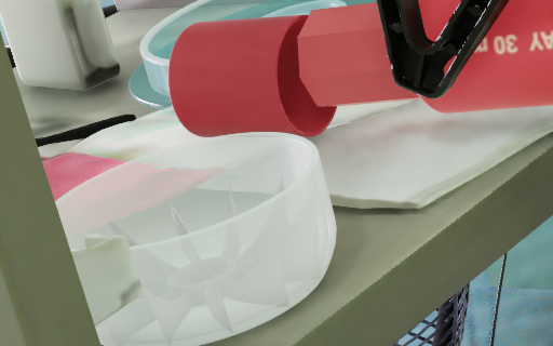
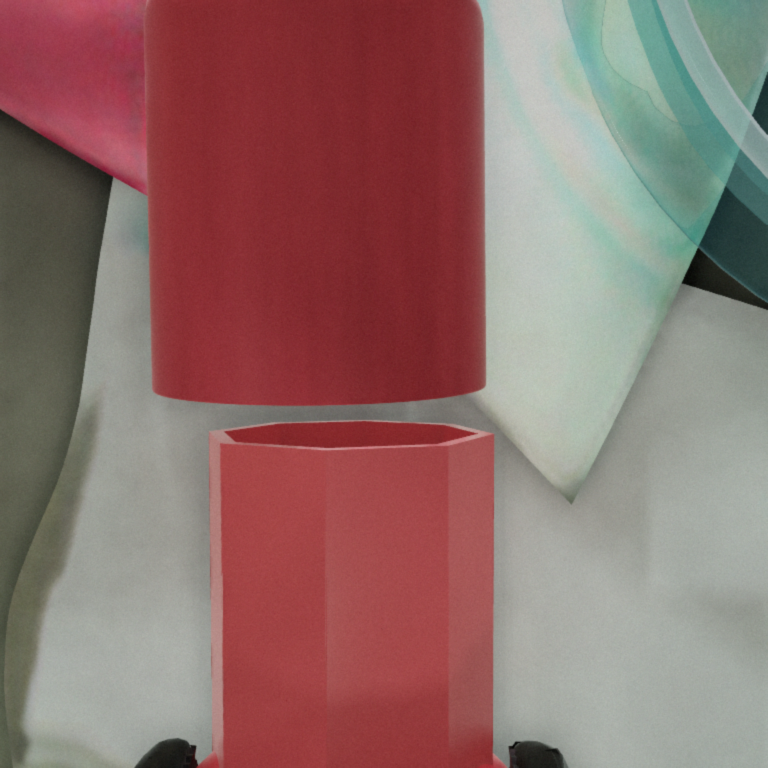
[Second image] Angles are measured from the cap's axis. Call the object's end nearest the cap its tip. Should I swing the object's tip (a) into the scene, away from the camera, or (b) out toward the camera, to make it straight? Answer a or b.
b

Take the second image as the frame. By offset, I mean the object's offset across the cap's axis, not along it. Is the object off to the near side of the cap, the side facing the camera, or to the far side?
near

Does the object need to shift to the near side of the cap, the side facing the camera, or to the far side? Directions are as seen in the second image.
far

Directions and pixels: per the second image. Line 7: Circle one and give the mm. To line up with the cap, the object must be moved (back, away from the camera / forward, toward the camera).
Back, away from the camera, 4 mm

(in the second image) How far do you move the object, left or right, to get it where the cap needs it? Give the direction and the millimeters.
3 mm left
